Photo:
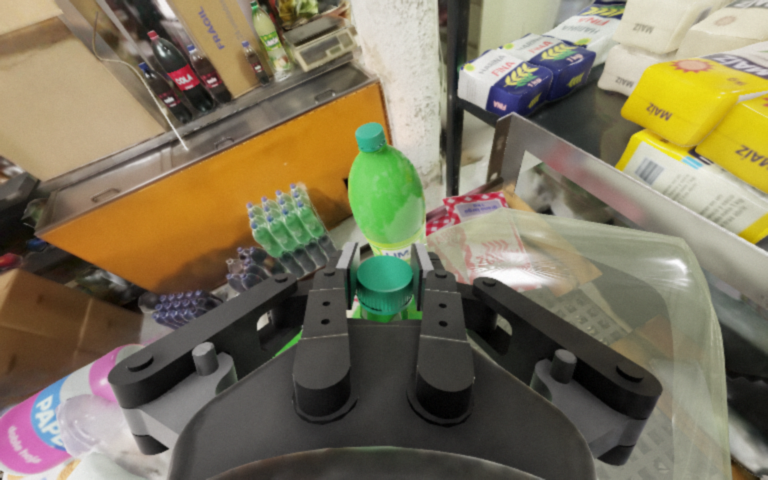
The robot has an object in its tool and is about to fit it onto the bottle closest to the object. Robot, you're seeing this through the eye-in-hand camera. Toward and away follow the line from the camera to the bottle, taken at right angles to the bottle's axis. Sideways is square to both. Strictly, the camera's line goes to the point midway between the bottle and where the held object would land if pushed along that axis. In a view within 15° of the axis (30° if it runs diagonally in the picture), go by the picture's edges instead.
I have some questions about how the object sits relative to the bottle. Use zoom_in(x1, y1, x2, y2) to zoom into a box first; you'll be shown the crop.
zoom_in(340, 240, 450, 350)
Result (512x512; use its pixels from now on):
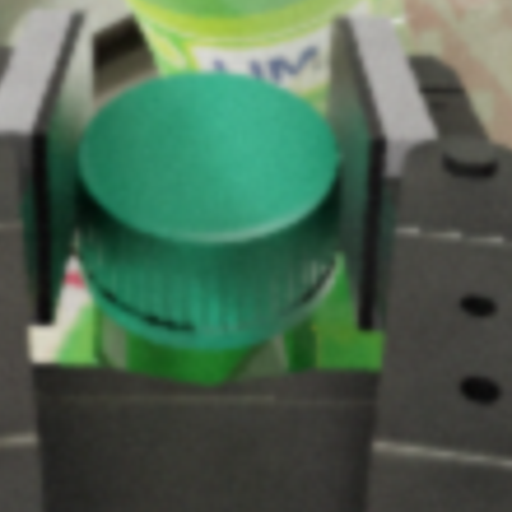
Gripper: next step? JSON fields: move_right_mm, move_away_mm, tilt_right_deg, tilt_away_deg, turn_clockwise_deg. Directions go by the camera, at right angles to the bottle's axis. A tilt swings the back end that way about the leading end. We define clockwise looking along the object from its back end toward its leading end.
{"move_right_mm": -6.7, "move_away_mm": 3.3, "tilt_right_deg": -18, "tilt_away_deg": -13, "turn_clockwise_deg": 0}
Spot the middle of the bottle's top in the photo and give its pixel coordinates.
(180, 311)
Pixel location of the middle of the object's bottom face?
(207, 248)
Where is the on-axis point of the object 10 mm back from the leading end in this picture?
(208, 186)
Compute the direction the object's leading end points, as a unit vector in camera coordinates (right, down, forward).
[0.00, 0.83, 0.56]
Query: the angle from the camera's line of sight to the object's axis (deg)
45°
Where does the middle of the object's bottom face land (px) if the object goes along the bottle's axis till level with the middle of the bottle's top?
(235, 308)
